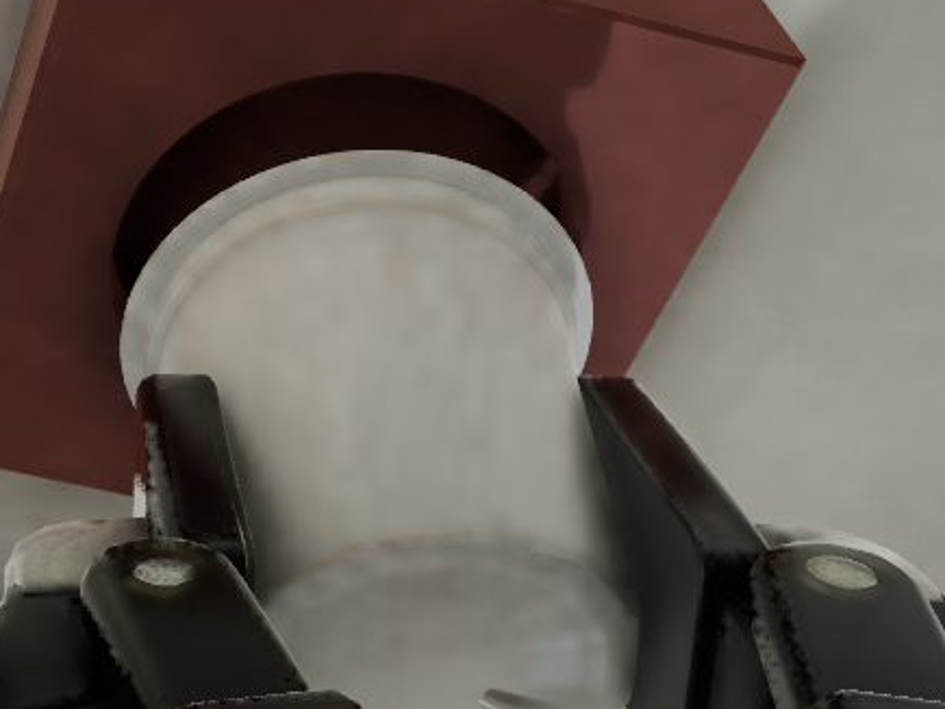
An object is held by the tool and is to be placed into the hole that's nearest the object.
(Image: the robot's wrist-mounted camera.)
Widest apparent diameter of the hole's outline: 472 px
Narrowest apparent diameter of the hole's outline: 374 px
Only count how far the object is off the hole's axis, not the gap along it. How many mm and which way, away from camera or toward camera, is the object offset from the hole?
4.1 mm away from the camera.
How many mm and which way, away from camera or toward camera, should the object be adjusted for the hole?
4.1 mm toward the camera.
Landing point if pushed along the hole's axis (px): (346, 304)
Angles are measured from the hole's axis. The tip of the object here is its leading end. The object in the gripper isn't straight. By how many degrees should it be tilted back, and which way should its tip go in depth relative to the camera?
1.8°, tip away from the camera
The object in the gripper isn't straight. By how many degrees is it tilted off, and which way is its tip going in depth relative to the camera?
1.8°, tip toward the camera
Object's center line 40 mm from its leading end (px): (415, 627)
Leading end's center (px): (352, 336)
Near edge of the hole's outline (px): (302, 78)
